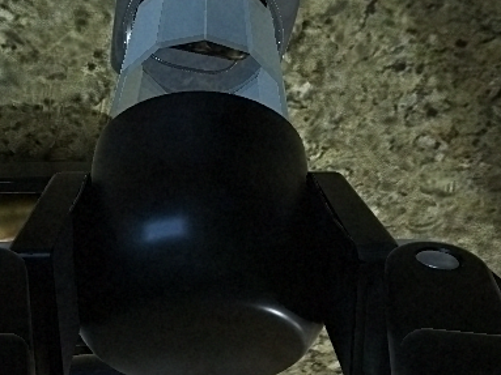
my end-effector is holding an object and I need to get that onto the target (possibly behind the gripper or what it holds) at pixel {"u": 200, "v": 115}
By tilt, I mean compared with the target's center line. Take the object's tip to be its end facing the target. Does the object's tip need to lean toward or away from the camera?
It needs to lean away from the camera.
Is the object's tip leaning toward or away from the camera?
It's leaning toward the camera.
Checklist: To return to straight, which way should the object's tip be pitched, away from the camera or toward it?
The tip should be pitched 12.3° away from the camera.
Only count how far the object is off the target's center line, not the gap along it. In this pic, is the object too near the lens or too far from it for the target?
Too far
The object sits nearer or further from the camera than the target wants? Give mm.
Further, 6.6 mm.
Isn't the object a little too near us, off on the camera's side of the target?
No
